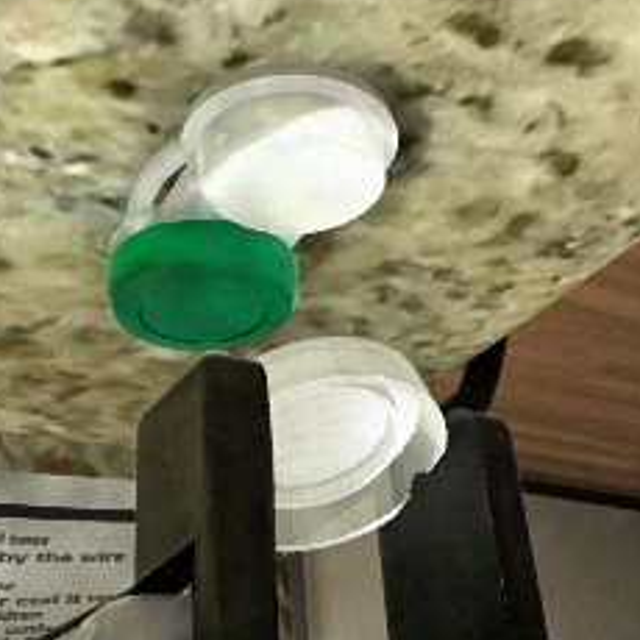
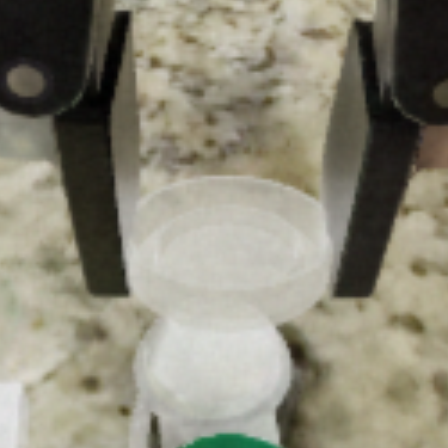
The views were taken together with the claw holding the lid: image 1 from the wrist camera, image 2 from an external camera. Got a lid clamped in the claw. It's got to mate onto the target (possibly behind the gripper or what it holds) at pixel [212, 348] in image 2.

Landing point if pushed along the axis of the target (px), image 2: (225, 371)
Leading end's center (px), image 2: (228, 265)
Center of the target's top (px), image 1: (293, 186)
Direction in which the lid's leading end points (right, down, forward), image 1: [-0.20, -0.59, 0.78]
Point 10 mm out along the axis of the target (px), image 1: (298, 243)
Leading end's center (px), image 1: (307, 425)
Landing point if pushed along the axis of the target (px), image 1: (290, 209)
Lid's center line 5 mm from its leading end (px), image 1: (317, 456)
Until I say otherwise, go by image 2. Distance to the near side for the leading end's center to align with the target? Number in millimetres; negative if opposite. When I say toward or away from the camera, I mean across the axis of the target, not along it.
-5.0
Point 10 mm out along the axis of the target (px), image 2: (212, 321)
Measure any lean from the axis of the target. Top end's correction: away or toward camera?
toward
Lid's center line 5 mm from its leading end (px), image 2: (229, 238)
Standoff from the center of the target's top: 34.5 mm
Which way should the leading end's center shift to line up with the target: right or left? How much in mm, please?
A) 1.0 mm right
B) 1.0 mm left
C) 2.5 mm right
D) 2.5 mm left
D
